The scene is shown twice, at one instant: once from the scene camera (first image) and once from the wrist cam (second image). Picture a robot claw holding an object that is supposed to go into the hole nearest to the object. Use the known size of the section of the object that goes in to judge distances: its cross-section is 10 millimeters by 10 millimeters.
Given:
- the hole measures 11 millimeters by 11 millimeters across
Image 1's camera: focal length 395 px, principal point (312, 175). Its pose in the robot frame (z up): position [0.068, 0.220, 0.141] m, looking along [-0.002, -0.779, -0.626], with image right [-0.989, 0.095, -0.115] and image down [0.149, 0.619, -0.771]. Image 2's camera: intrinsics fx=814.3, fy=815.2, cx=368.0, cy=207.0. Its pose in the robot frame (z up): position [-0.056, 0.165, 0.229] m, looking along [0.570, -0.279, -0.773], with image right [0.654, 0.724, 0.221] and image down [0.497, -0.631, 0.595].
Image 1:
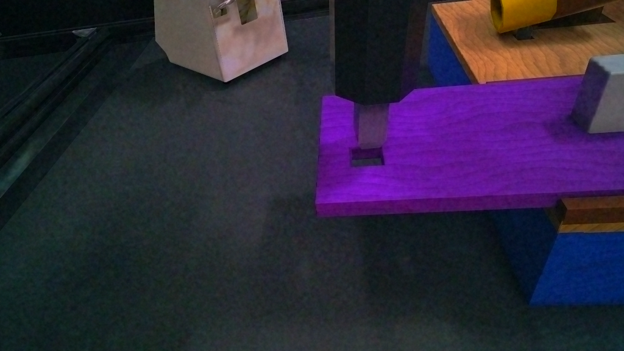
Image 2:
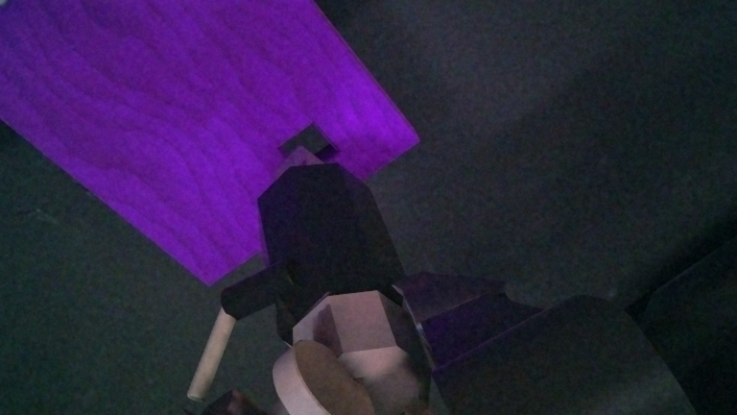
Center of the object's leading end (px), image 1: (368, 143)
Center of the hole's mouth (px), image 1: (366, 155)
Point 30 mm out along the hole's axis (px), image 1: (364, 80)
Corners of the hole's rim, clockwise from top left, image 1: (350, 147), (381, 145), (384, 164), (351, 166)
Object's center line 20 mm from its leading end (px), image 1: (371, 94)
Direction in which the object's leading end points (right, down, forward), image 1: [0.05, 0.75, 0.66]
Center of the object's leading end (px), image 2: (299, 161)
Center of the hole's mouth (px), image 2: (308, 150)
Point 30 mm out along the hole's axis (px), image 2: (329, 221)
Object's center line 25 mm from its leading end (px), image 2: (315, 214)
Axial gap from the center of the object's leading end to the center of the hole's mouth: 4 mm
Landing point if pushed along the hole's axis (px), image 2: (297, 154)
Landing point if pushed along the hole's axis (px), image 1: (369, 150)
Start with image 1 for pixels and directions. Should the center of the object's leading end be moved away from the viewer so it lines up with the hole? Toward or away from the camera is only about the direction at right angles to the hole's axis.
No
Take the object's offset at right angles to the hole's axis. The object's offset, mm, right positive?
1 mm
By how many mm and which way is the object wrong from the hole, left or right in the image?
1 mm right
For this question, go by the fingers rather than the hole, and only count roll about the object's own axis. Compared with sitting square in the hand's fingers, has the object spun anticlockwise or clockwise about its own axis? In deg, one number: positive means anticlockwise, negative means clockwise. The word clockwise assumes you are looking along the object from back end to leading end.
+14
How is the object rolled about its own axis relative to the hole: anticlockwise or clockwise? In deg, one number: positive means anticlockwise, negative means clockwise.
+9
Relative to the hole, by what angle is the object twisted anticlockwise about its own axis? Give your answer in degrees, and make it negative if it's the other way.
+9
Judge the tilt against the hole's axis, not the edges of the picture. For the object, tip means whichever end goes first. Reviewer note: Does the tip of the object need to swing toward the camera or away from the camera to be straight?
The tip needs to swing 2° toward the camera.
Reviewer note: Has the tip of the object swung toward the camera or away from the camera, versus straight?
The tip has swung 2° away from the camera.
